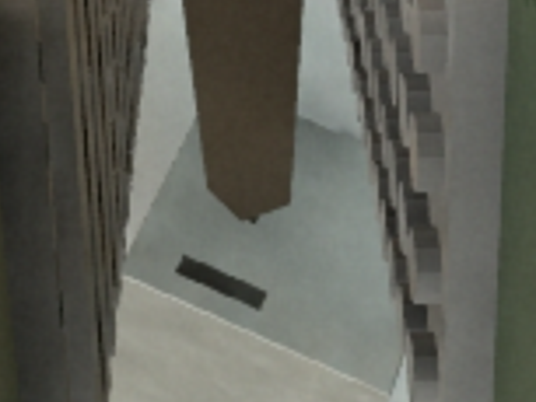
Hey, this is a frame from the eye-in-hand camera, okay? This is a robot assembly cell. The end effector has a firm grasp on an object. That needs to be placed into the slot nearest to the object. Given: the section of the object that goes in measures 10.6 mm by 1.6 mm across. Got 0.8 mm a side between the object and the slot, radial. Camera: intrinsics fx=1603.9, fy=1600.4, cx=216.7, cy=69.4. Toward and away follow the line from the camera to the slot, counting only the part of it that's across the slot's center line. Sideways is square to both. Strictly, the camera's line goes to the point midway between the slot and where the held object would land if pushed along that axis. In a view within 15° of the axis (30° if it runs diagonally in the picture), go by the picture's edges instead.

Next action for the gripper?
Tilt the object's back end 11° right and 15° away from the camera, pivoting on its leading end. Roll it 25° clockwise, as seen from its back end. Move the object 0.7 mm away from the camera. Then push it straight in.
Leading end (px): (248, 215)
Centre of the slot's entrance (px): (221, 282)
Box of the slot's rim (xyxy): [174, 253, 268, 311]
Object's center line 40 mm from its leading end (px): (242, 47)
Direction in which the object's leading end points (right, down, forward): [0.03, 0.51, 0.86]
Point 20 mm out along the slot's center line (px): (260, 195)
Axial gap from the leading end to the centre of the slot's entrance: 16.2 mm
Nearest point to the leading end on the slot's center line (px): (252, 212)
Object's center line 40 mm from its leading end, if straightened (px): (344, 2)
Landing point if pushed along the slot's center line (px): (217, 285)
